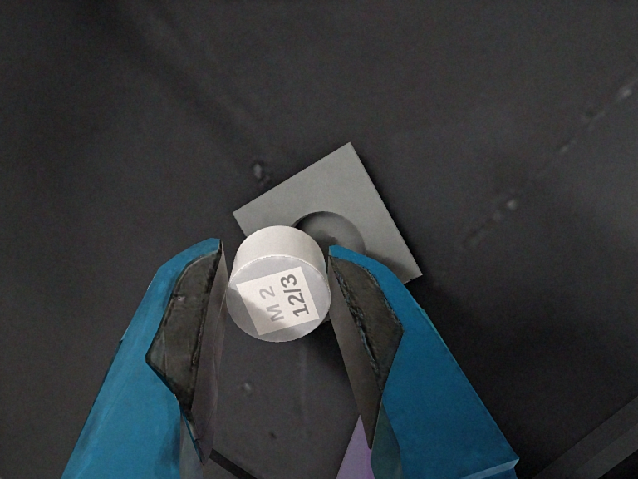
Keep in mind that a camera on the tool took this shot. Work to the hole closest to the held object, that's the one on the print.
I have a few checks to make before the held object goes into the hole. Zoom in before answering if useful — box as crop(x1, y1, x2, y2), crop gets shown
crop(200, 100, 490, 390)
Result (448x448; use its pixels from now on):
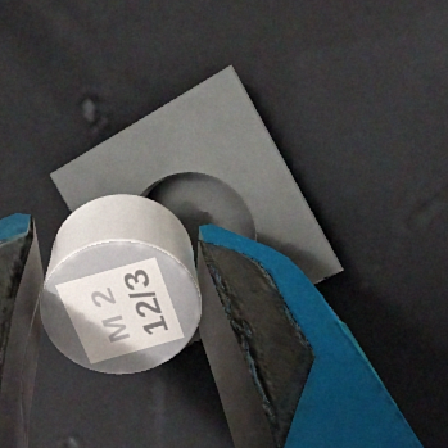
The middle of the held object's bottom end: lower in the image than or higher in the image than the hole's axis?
Lower
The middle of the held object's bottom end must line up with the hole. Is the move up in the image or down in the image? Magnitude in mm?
Up, 3.2 mm
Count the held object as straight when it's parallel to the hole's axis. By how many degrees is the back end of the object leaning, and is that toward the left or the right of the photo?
14°, toward the right.
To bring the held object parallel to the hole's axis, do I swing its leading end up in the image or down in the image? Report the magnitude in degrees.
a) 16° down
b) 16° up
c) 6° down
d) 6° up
a
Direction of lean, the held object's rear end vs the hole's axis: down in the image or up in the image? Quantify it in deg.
Down, 16°
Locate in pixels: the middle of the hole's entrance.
[189, 238]
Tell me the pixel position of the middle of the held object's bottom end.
[123, 259]
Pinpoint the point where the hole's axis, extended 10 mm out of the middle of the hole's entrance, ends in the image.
[185, 244]
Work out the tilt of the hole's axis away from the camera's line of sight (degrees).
12°
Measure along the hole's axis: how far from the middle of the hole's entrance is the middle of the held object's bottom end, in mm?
Hard to tell when looking along the axis: probably 14 to 31 mm. A side view would settle it.
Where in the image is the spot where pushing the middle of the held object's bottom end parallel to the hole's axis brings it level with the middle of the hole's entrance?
[138, 246]
